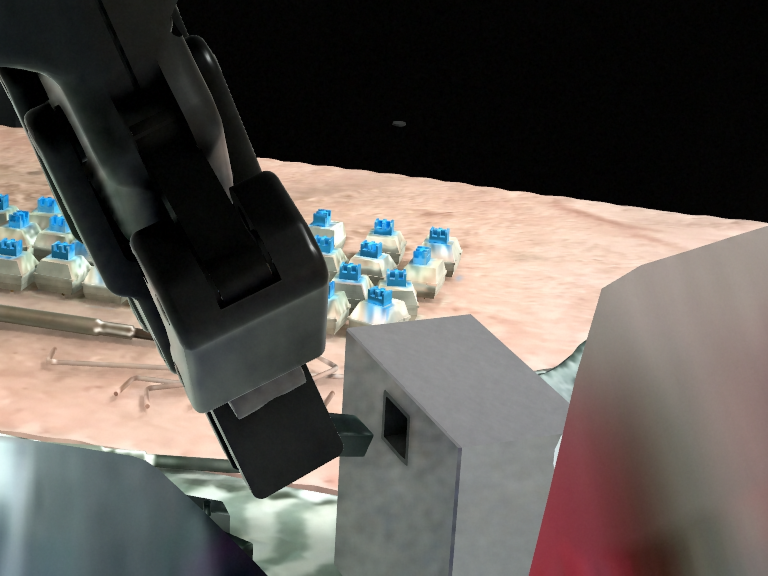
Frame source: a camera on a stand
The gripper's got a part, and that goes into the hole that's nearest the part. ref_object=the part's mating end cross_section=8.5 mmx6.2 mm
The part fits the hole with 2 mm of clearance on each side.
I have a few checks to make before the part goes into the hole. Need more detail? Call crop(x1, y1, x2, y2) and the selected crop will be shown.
crop(330, 380, 450, 500)
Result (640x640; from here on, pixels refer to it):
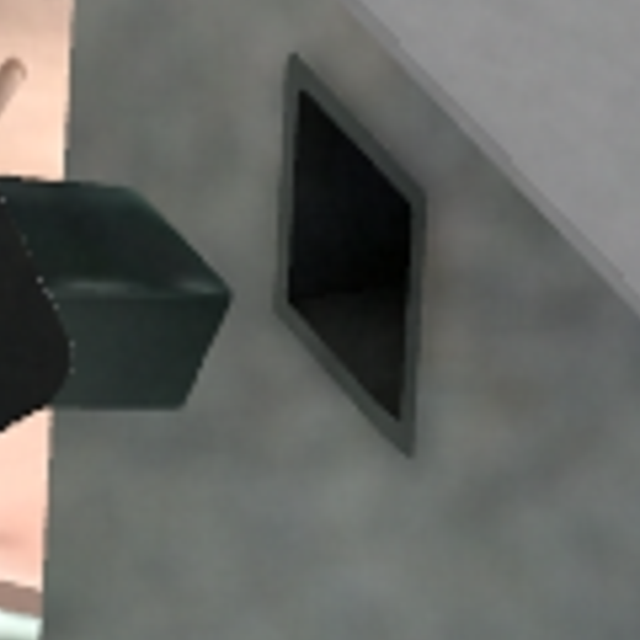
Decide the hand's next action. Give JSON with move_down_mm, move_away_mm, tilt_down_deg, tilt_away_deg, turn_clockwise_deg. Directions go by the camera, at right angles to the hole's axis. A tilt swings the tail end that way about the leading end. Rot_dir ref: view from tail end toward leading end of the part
{"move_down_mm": -1.7, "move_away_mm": 3.2, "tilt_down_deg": 12, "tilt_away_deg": 8, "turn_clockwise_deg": -15}
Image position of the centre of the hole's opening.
(349, 254)
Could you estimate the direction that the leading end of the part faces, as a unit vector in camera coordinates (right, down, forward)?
[0.87, 0.12, 0.47]
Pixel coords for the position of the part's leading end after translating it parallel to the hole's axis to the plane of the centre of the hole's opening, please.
(383, 292)
